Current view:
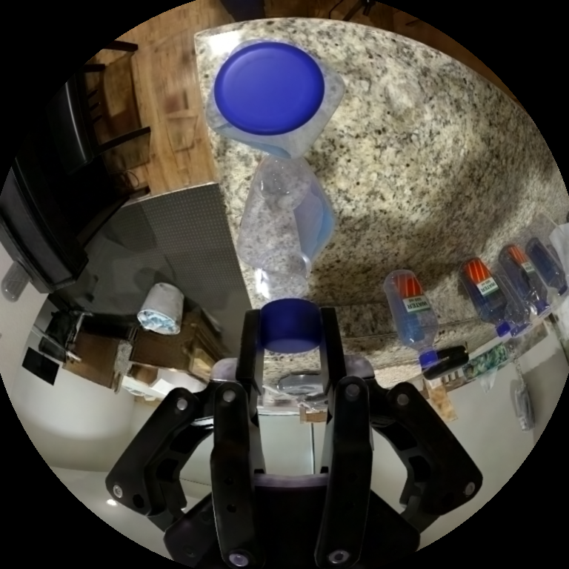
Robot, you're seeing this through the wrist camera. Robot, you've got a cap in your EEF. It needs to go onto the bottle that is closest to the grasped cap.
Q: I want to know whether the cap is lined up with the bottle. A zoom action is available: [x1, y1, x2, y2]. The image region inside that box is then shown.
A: [220, 260, 350, 390]
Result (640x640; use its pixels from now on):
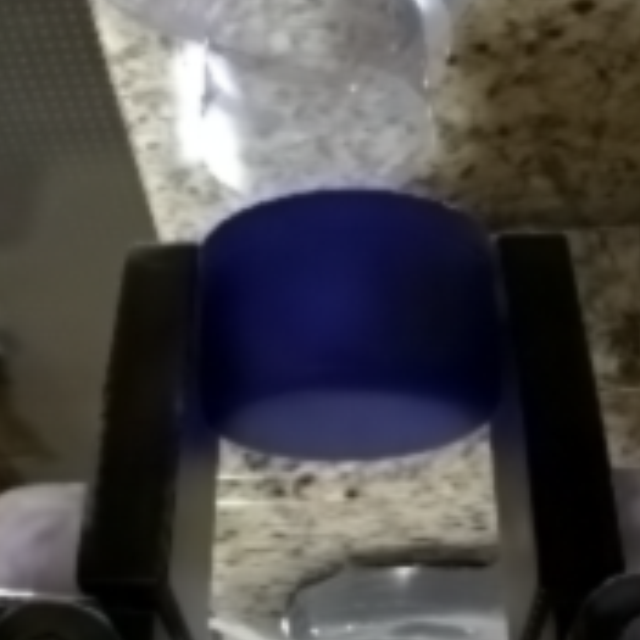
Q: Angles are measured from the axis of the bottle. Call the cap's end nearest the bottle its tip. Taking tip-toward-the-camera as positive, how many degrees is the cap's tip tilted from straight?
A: 7 degrees
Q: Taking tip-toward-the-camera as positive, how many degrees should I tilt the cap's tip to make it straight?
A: -7 degrees
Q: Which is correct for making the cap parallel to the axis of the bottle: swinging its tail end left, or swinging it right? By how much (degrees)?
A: right, 1 deg
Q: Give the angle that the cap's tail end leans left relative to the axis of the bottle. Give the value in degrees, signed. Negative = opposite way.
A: 1
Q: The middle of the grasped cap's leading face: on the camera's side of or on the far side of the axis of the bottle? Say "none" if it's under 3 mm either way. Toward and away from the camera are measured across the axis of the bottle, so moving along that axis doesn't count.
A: far side
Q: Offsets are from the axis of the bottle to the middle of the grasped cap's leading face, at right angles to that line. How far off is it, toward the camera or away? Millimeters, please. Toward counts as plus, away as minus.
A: -4.4 mm
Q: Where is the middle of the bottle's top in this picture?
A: [316, 140]
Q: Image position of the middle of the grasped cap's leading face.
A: [345, 260]
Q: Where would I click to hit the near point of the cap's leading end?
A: [345, 184]
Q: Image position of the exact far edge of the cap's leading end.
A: [346, 318]
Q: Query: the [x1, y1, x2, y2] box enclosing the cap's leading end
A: [197, 184, 493, 318]
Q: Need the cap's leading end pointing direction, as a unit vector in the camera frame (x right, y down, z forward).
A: [-0.01, -0.83, 0.56]
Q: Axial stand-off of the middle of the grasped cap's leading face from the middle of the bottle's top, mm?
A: 12.7 mm
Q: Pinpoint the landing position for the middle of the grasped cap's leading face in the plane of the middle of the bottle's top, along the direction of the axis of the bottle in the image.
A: [341, 164]
